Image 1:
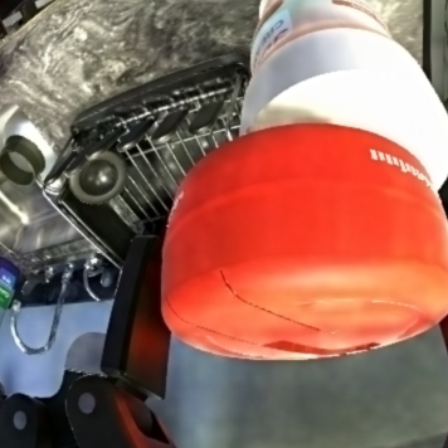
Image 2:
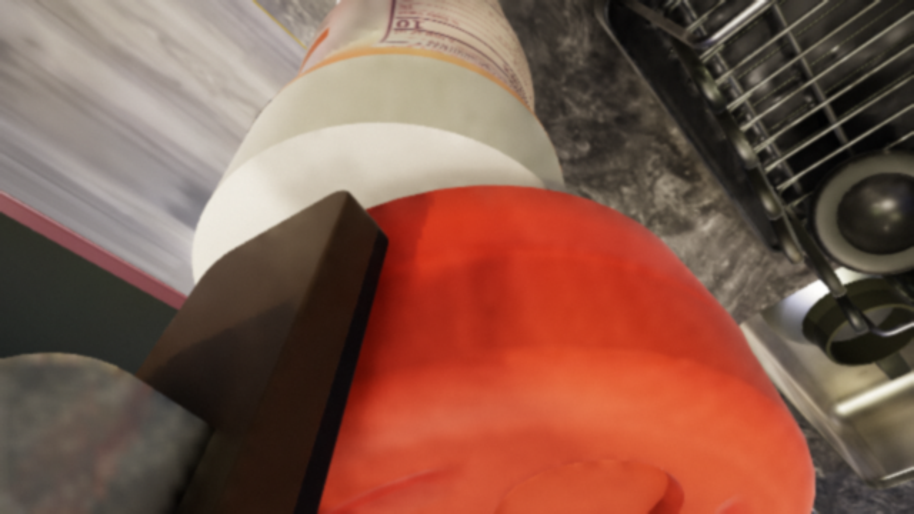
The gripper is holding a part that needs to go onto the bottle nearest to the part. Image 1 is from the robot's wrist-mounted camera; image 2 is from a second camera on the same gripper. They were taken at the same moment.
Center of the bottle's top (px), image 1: (348, 175)
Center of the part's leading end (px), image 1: (303, 226)
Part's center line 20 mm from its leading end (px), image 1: (309, 292)
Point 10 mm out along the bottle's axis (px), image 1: (353, 201)
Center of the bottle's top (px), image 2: (393, 299)
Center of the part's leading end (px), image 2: (475, 378)
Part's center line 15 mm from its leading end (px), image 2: (488, 457)
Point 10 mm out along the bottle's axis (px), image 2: (388, 340)
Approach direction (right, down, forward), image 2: [-0.02, -0.59, 0.80]
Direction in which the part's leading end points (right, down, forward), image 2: [-0.09, -0.55, 0.83]
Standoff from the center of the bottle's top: 11.8 mm
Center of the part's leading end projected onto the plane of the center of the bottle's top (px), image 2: (472, 328)
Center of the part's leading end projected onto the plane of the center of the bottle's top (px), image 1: (301, 195)

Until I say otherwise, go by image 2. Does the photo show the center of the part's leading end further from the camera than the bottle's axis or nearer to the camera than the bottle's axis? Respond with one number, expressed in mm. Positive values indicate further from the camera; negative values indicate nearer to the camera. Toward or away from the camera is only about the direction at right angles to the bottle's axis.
6.8

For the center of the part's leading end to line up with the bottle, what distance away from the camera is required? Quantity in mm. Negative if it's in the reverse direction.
-6.8

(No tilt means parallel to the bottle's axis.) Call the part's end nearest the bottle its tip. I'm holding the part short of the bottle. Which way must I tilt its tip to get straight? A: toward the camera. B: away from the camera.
A

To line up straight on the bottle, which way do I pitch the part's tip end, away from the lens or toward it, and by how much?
Toward the lens, 2.9°

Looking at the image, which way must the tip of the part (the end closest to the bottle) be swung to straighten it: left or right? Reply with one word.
right
